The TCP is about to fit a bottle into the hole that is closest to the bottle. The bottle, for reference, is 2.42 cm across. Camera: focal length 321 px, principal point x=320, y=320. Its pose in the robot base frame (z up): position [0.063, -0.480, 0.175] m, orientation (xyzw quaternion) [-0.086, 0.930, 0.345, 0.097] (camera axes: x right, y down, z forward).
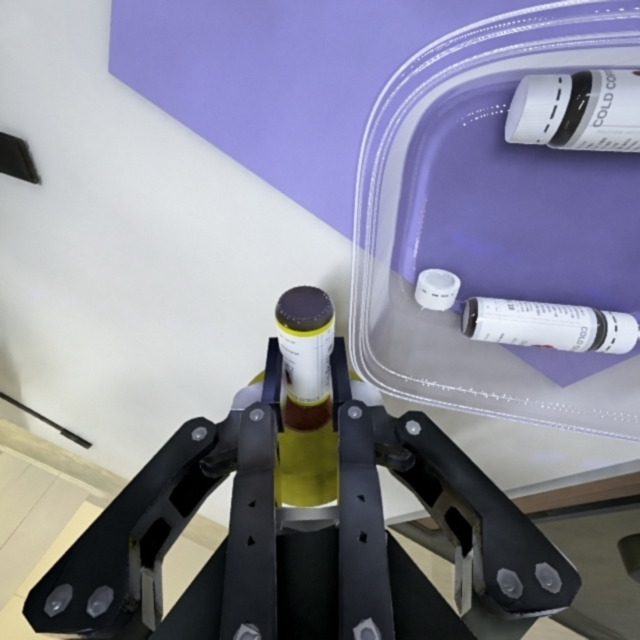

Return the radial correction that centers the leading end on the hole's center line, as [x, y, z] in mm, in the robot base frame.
[1.5, 0.2, 2.8]

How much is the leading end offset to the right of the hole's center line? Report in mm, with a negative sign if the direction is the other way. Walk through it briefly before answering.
Leading end at x=309, y=396, hole at x=305, y=406
Gap along the axis ≈ 5.8 mm
Pushed straight in, it lands at x=309, y=402
Its miss has a component of 4.2 px to the right
Scale that way ≈ 1.8 px/mm
Offset = 4.2 / 1.8 = 2.3 mm
Answer: 2.3

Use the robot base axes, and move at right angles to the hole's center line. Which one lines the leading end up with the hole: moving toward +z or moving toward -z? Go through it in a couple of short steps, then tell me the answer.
Move to the right ≈ -2.4 mm, along [-0.95, -0.10, -0.31]
Move away from the viewer ≈ -2.2 mm, along [0.31, 0.03, -0.95]
z: -2.4 × -0.31 + -2.2 × -0.95 = 2.8 mm
Answer: +z

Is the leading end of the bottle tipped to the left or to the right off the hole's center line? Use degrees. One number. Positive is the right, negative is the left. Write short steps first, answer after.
Leading end at x=309, y=396
50 mm back along its center line: x=306, y=336
If it were straight, that would be at x=306, y=327
The difference has a component of 0.7 px to the left
At about 2.26 px/mm, that's 0.7 / 2.26 = 0.3 mm
Its rear end leans asin(0.3 / 50) = 0° that way
Answer: 0

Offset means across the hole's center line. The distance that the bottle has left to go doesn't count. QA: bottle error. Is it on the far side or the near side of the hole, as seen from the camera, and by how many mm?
Far side, 2.2 mm

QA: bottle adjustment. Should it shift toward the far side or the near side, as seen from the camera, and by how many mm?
Near side, 2.2 mm

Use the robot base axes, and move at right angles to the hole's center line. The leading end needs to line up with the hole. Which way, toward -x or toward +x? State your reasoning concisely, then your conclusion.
Move to the right ≈ -2.4 mm, along [-0.95, -0.10, -0.31]
Move away from the viewer ≈ -2.2 mm, along [0.31, 0.03, -0.95]
x: -2.4 × -0.95 + -2.2 × 0.31 = 1.6 mm
Answer: +x

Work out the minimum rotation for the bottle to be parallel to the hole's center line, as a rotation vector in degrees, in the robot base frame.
[6, 1, 2]

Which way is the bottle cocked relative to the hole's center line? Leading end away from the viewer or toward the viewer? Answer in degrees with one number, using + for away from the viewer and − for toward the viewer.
6

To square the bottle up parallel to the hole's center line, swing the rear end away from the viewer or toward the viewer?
away

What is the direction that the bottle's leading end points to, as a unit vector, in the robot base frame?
[-0.07, 0.99, -0.10]
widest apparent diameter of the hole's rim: 54 px
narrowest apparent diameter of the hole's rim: 45 px
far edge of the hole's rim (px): x=304, y=384
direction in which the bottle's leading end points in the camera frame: [0.00, 0.69, 0.72]
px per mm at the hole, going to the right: 1.8
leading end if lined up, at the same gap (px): x=305, y=399
